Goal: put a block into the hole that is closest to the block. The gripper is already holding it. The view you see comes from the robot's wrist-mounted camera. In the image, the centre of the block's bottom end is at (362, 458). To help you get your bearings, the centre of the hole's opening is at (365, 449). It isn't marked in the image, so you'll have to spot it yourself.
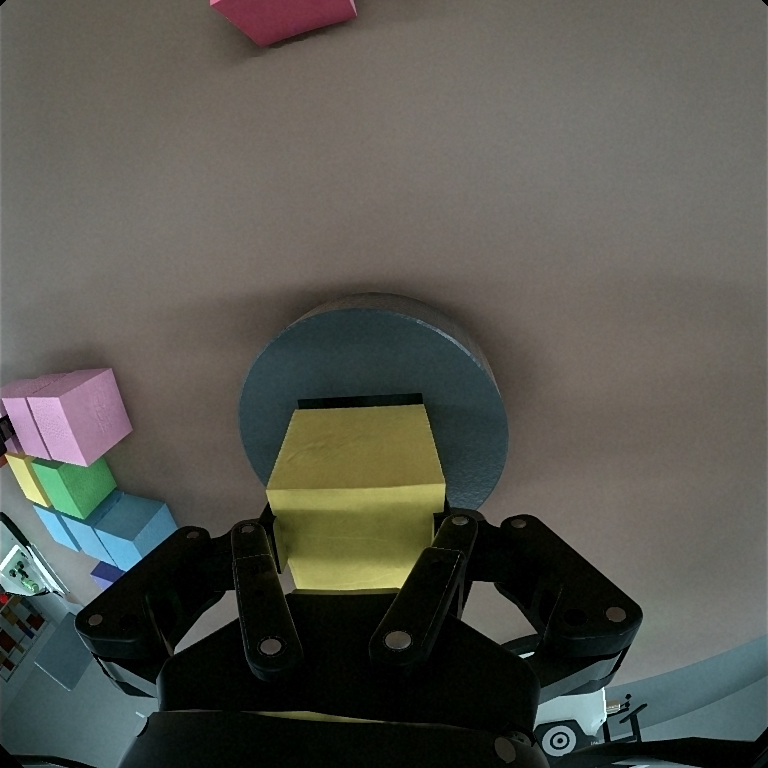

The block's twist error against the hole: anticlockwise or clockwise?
The twist error is clockwise.
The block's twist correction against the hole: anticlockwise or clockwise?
The twist correction is anticlockwise.
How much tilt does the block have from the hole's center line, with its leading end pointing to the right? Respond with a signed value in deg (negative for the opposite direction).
-9
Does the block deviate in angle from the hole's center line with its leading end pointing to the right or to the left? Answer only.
left
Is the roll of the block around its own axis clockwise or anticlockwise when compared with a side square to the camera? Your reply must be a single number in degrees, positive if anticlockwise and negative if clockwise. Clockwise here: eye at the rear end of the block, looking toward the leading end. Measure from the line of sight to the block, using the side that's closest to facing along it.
6
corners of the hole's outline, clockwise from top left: (296, 398), (422, 392), (429, 493), (320, 493)
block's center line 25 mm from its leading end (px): (361, 490)
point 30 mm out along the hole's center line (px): (354, 484)
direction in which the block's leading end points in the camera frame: [-0.03, -0.42, 0.91]
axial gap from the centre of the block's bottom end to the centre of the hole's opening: 8.3 mm
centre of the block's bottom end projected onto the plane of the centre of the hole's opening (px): (365, 449)
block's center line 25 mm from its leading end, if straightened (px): (352, 489)
